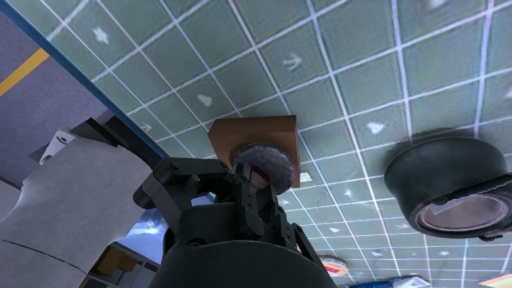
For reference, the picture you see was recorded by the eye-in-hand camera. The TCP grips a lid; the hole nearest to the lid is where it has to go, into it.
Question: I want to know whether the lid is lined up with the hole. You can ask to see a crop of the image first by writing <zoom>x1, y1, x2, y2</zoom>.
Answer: <zoom>200, 70, 350, 220</zoom>
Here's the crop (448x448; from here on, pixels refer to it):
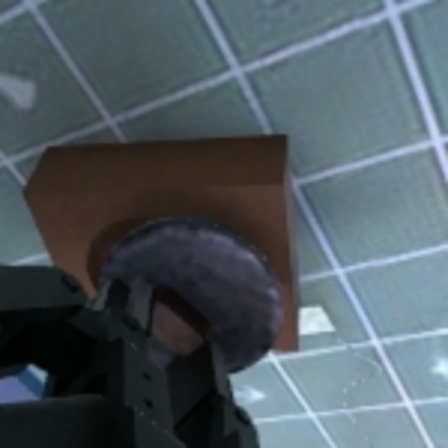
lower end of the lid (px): (196, 283)
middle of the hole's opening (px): (164, 277)
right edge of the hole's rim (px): (243, 296)
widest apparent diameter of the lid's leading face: 155 px
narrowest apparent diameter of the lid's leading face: 124 px
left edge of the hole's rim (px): (85, 258)
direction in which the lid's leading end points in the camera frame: [0.25, -0.48, 0.84]
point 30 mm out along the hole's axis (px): (147, 342)
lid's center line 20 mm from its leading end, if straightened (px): (186, 330)
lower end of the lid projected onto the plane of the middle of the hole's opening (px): (203, 250)
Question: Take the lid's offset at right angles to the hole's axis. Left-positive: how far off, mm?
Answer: -11.5 mm
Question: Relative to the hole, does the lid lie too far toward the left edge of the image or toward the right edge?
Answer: It lies too far toward the right edge.
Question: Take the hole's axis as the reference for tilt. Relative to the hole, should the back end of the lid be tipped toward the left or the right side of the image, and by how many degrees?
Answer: Toward the right side, 6 degrees
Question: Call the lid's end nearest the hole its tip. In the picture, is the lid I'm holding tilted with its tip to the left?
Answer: No
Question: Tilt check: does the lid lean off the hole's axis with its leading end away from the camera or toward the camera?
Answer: away
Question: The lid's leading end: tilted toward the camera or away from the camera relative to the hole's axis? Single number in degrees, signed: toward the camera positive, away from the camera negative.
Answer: -12
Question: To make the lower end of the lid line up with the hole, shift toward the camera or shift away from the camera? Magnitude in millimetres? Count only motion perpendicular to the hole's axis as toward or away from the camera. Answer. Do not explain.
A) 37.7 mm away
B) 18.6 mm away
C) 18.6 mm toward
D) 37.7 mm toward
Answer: B
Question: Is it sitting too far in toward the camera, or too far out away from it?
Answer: Too far in toward the camera
